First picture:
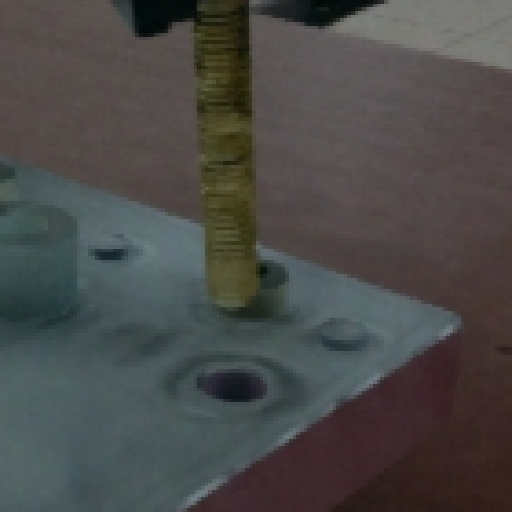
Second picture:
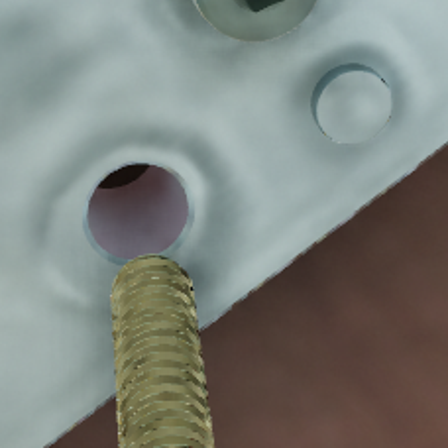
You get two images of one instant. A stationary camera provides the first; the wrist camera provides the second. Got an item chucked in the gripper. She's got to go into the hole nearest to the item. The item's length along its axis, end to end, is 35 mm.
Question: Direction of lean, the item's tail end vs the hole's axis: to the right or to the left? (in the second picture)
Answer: left

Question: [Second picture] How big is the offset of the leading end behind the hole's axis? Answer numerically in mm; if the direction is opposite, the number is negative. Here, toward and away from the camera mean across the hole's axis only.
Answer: 0

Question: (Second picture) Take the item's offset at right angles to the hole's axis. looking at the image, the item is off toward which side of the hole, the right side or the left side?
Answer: the left side

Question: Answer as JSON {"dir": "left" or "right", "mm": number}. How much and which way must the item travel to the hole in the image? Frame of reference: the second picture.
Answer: {"dir": "right", "mm": 1}
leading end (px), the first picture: (233, 299)
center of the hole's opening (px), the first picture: (234, 383)
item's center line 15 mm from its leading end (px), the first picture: (227, 153)
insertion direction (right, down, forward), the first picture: [-0.04, 0.92, 0.39]
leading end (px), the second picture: (151, 282)
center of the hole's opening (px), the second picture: (138, 214)
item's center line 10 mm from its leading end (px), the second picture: (159, 372)
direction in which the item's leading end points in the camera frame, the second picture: [-0.07, -0.28, 0.96]
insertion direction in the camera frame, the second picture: [-0.19, -0.22, 0.96]
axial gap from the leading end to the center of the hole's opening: 9 mm
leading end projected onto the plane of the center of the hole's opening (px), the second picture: (127, 219)
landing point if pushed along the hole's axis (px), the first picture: (228, 386)

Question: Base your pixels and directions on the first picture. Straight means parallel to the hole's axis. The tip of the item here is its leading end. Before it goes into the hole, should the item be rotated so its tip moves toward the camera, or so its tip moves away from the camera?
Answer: It should be rotated so its tip moves toward the camera.
